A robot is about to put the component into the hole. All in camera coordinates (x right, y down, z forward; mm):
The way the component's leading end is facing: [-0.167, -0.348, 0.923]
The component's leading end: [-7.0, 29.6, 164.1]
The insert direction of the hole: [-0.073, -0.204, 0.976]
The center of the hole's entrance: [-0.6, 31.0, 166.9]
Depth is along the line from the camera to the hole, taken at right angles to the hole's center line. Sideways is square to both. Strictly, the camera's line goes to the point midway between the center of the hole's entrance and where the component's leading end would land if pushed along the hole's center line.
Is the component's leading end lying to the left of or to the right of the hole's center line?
Left
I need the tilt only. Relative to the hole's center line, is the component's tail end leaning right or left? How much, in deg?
4° right
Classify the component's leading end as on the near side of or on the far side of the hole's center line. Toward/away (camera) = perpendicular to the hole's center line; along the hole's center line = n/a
Near side
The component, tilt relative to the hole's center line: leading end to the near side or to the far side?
Near side
